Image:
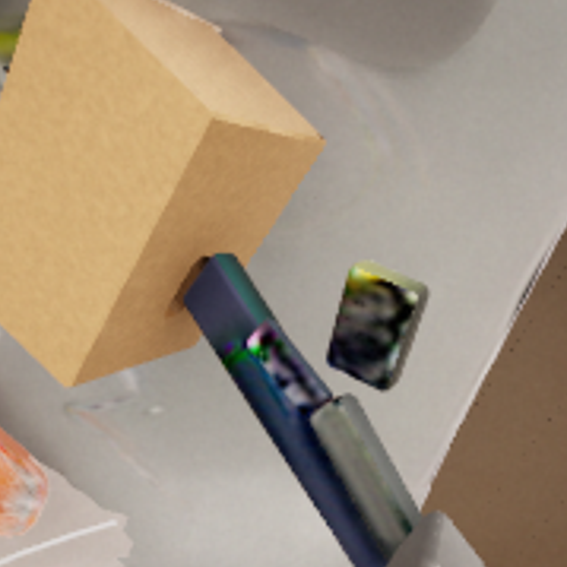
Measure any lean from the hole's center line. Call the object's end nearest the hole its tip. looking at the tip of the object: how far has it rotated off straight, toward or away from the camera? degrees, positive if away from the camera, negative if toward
+3°
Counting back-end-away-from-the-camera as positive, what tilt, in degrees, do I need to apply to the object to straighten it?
3 degrees
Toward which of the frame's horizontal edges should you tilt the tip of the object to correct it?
Toward the bottom edge
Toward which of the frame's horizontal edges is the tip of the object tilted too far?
Toward the top edge
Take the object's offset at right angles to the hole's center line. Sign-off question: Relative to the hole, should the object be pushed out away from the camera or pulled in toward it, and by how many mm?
Out away from the camera, 5.1 mm
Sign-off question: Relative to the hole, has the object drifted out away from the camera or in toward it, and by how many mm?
In toward the camera, 5.1 mm
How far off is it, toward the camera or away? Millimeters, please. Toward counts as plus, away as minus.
+5.1 mm
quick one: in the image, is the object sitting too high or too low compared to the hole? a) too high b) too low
a
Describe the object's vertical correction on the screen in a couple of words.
Move it down
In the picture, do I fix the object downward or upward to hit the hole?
Fix it downward in the picture.
